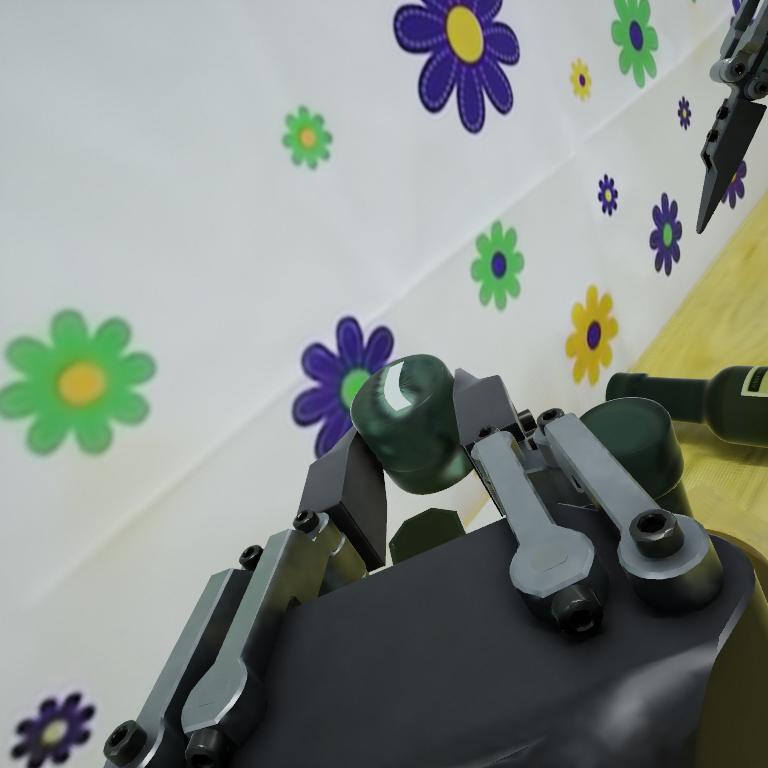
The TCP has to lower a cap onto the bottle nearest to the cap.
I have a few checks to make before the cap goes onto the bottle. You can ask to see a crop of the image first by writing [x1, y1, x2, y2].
[280, 320, 630, 670]
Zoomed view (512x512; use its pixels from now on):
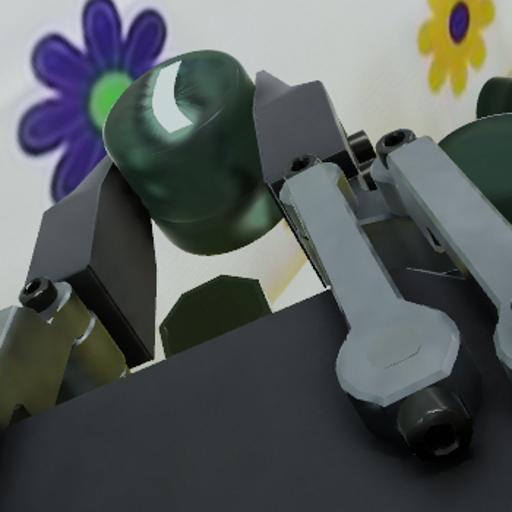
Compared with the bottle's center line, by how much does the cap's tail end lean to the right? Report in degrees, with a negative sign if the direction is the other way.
-5
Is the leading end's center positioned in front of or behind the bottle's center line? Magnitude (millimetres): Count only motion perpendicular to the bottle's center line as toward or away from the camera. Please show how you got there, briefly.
Leading end at (234, 199), bottle at (212, 318)
Gap along the axis ≈ 23.4 mm
Pushed straight on, it lands at (276, 280)
Its miss has a component of 2.1 px away from the viewer
Scale that way ≈ 3.02 px/mm
Offset = 2.1 / 3.02 = 0.7 mm
Final answer: Behind, 0.7 mm
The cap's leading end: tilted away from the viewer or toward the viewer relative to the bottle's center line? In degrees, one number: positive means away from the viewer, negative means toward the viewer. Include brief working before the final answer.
If it were straight, the cap would be seen about 57° from end-on
It's seen about 52° from end-on
Its tail end leans 57 - 52 = 5° toward the viewer, so its leading end points away from the viewer
Final answer: 5
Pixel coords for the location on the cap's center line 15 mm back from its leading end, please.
(200, 148)
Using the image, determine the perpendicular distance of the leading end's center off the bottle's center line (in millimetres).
16.0 mm
